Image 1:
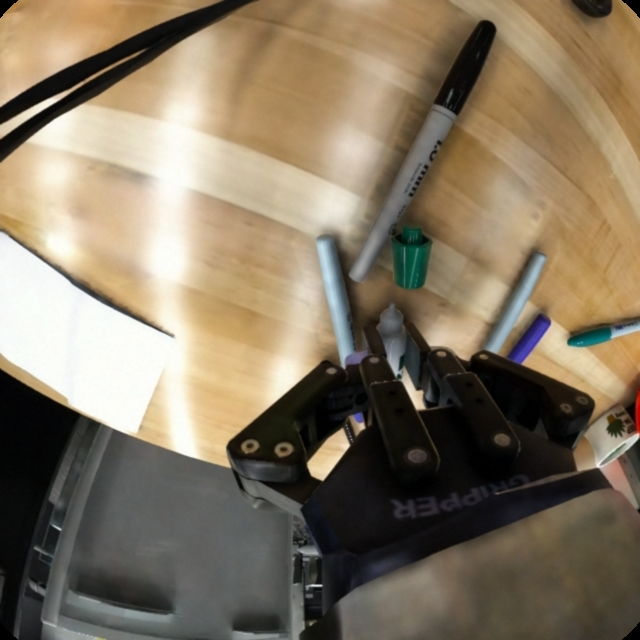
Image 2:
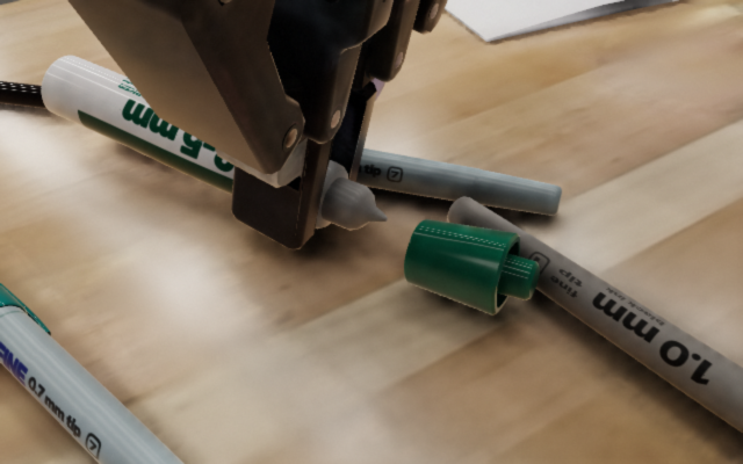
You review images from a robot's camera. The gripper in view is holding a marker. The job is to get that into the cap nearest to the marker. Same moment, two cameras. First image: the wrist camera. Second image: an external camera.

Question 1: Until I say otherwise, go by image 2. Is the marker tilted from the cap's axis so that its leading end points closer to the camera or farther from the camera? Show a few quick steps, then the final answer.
Leading end at (386, 219)
50 mm back along its center line: (223, 150)
If it were straight, that would be at (222, 173)
The difference has a component of 6.3 px closer to the camera
At about 2.1 px/mm, that's 6.3 / 2.1 = 3.0 mm
Its rear end leans asin(3.0 / 50) = 3° that way, so its leading end points farther from the camera
Answer: farther

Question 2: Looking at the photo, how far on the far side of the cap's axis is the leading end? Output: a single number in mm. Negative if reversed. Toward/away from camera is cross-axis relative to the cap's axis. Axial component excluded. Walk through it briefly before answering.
Image 2: leading end at (386, 219), cap at (417, 250)
Image 1: leading end at (392, 302), cap at (409, 281)
Let g be the gap along the axis, d the offset away from image 2's camera, and s the offset downward in image 2
s ≈ -5.2 mm
In image 2 it looks 9.5 mm out along the axis: 0.95 g - 0.31 d = 9.5
In image 1 it looks -7.4 mm across the axis (right is positive): -0.91 d + 0.4 s = -7.4
Solving: g = 11.9 mm, d = 5.8 mm
Answer: 5.8

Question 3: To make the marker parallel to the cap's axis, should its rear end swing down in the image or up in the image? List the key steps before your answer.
Leading end at (386, 219)
50 mm back along its center line: (223, 150)
If it were straight, that would be at (222, 173)
The difference has a component of 22.3 px up in the image
At about 3.68 px/mm, that's 22.3 / 3.68 = 6.1 mm
Its rear end leans asin(6.1 / 50) = 7° that way, so its leading end points down in the image
Answer: down

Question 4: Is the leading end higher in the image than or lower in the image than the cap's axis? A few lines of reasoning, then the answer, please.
Leading end at (386, 219), cap at (417, 250)
Gap along the axis ≈ 11.8 mm
Pushed straight in, it lands at (430, 231)
Its miss has a component of 21.7 px up in the image
Scale that way ≈ 4.17 px/mm
Offset = 21.7 / 4.17 = 5.2 mm
Answer: higher
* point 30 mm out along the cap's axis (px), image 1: (404, 329)
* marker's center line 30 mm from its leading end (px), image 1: (388, 351)
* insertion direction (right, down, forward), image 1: [-0.08, -0.80, -0.60]
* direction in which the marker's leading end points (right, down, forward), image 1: [-0.05, -0.87, -0.49]
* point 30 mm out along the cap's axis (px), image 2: (307, 218)
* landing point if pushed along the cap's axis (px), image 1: (393, 282)
